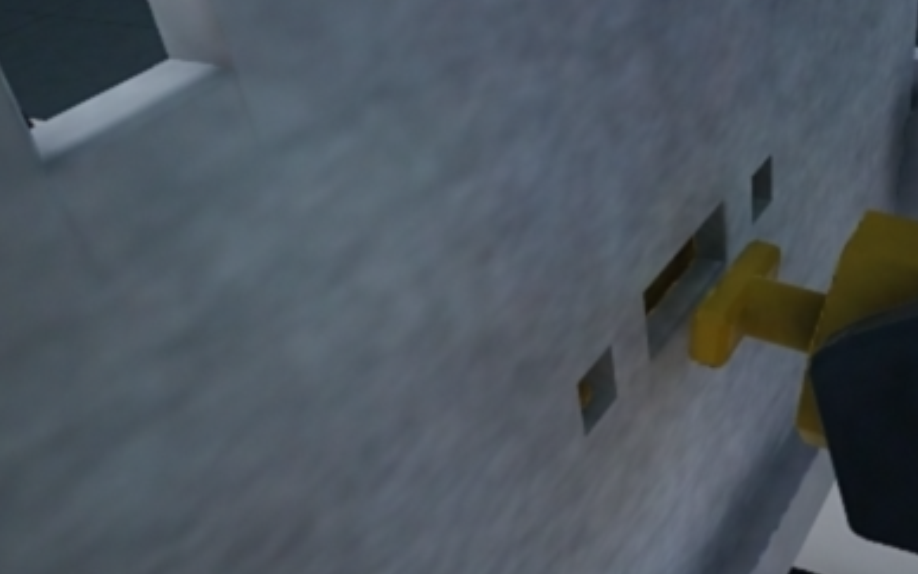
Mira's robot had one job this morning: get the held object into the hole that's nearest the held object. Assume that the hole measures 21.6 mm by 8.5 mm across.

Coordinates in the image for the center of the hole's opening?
(689, 277)
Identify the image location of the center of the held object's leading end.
(718, 296)
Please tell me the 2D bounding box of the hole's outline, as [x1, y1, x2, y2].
[646, 202, 726, 358]
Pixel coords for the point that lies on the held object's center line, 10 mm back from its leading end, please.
(802, 319)
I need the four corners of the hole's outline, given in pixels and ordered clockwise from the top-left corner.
(724, 202), (726, 263), (652, 358), (646, 294)
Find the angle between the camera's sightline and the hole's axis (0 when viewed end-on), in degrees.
68°
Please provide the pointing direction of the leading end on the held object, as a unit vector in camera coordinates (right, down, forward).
[-0.90, -0.29, 0.32]
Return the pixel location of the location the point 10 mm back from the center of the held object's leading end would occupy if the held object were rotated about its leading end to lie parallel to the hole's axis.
(801, 313)
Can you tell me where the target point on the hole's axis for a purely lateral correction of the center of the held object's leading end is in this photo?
(727, 285)
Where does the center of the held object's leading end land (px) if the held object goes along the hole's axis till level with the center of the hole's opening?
(679, 288)
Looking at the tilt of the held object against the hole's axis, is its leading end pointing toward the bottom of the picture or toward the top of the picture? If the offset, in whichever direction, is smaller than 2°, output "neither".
up
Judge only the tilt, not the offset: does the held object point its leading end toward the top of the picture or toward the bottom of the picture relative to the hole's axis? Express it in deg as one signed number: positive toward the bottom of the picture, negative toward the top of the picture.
-4
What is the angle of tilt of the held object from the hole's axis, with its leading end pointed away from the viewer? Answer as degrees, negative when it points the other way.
-7
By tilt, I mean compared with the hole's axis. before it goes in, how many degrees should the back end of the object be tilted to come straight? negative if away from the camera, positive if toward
+7°
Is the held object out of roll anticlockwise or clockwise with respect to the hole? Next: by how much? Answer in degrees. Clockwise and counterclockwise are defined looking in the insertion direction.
clockwise, 6°
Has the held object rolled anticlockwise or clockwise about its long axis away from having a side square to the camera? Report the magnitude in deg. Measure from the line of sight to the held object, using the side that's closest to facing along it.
anticlockwise, 31°
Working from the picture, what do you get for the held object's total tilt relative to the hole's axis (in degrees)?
8°
